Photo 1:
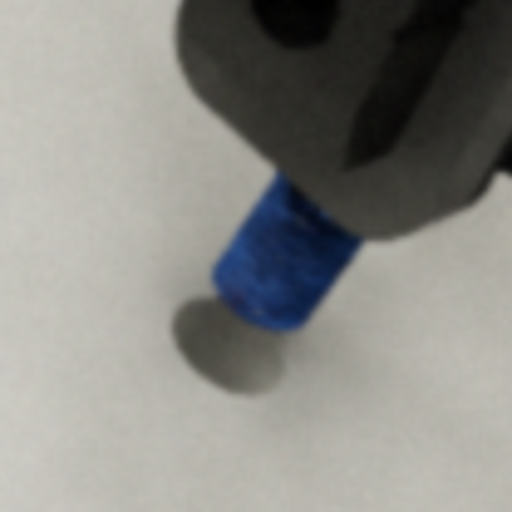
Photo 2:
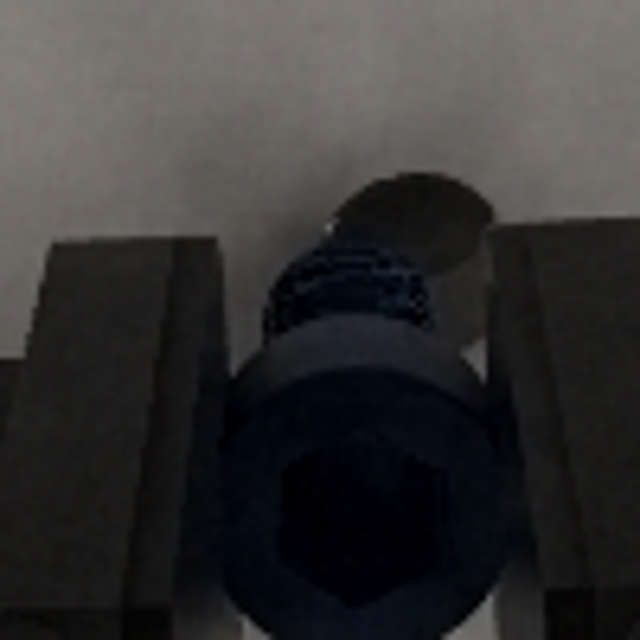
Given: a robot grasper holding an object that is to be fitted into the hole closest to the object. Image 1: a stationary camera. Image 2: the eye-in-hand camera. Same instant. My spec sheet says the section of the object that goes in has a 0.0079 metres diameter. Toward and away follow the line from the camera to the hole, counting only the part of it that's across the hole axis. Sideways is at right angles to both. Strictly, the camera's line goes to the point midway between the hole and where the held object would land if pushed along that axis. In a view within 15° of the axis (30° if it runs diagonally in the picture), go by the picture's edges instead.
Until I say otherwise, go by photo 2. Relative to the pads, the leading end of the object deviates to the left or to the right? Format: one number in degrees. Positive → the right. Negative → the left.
-0.8
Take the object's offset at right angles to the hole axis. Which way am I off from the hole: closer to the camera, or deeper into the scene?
Deeper into the scene.
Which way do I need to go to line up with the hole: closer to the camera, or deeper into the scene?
Closer to the camera.
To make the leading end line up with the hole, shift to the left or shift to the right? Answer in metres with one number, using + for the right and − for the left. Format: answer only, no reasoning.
0.0033
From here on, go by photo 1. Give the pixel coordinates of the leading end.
(260, 294)
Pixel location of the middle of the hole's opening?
(230, 345)
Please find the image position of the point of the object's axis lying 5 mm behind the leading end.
(291, 249)
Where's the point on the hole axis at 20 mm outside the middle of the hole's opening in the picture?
(364, 157)
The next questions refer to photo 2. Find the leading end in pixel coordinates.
(348, 319)
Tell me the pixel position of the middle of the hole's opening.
(417, 268)
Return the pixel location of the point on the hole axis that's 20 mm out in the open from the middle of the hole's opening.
(427, 394)
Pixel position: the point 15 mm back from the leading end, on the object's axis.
(353, 418)
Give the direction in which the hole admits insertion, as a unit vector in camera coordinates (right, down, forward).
[-0.03, -0.18, 0.98]
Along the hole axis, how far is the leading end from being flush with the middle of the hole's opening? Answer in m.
0.0026 m
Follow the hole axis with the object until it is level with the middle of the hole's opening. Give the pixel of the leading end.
(348, 304)
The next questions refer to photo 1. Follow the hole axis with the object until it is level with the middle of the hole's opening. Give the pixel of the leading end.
(243, 316)
